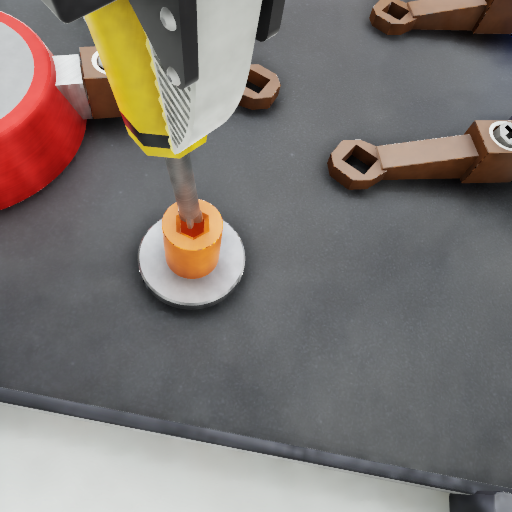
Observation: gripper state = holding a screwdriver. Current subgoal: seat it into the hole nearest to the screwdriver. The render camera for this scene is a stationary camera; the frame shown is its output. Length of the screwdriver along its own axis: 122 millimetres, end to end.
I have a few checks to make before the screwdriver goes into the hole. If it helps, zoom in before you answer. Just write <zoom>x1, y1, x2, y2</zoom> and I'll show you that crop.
<zoom>150, 170, 250, 270</zoom>
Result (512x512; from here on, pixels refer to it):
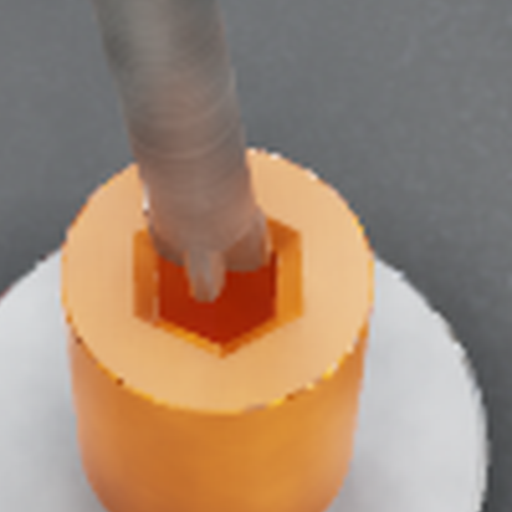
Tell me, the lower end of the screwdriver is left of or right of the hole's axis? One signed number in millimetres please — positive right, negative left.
-0.3
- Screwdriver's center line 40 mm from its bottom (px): (157, 6)
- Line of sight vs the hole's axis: 31°
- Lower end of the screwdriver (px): (215, 260)
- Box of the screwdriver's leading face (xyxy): [155, 208, 274, 314]
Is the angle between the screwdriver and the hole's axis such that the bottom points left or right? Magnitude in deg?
Right, 6°
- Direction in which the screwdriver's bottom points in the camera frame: [-0.04, 0.38, 0.92]
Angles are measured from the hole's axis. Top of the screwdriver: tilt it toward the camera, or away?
Away
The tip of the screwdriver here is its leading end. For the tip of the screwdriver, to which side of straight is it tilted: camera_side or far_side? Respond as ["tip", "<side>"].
["tip", "far_side"]
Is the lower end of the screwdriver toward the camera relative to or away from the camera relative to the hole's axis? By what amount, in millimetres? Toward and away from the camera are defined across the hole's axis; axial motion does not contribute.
Away, 0.2 mm
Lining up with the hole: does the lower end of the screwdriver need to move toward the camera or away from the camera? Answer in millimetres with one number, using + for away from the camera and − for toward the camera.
-0.2
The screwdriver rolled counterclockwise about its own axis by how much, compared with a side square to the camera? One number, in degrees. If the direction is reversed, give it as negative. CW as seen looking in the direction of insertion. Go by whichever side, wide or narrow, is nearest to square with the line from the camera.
25
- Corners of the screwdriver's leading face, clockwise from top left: (155, 254), (224, 208), (274, 266), (206, 314)
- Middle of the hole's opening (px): (218, 273)
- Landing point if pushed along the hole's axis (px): (215, 271)
